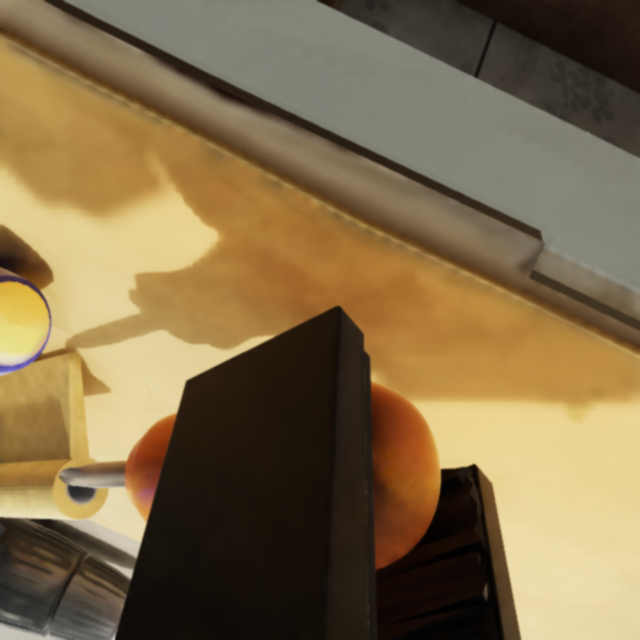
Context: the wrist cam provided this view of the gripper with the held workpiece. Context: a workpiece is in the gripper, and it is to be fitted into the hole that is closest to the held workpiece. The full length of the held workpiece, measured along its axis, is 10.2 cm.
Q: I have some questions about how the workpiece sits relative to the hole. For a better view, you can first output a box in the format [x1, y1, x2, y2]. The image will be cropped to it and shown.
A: [0, 390, 170, 560]
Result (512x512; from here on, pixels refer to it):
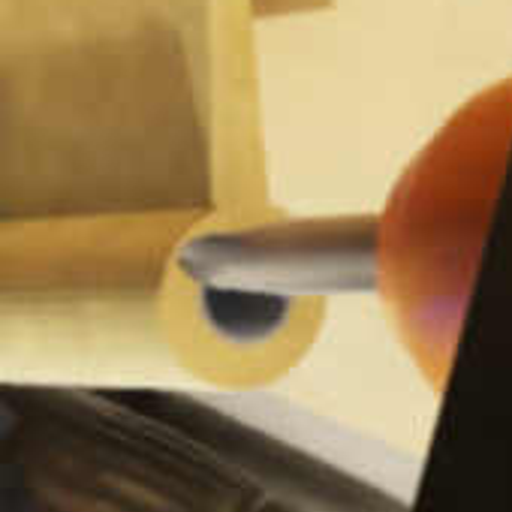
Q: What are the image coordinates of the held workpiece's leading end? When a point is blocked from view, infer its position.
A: (180, 256)
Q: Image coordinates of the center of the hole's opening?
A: (246, 295)
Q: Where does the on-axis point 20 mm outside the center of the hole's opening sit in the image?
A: (381, 293)
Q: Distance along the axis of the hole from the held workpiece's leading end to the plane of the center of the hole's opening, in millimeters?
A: 6.9 mm
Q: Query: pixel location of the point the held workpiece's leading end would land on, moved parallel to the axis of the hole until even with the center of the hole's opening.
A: (138, 258)
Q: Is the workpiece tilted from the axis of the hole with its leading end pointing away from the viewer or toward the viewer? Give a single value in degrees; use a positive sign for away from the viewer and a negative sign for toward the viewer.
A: 0
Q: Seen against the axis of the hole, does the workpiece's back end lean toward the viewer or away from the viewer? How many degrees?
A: 0 degrees
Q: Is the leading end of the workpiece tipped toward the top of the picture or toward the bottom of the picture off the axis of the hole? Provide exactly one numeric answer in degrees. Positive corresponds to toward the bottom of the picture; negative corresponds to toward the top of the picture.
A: -1
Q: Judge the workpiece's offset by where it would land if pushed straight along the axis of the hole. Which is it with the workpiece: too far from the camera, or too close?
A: Too close to the camera, 9.8 mm.
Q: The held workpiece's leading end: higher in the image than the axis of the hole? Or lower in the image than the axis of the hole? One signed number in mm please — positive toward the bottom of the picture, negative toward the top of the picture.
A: -3.2
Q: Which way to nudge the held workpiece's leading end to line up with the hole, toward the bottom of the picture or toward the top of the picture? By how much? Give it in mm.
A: down, 3.2 mm
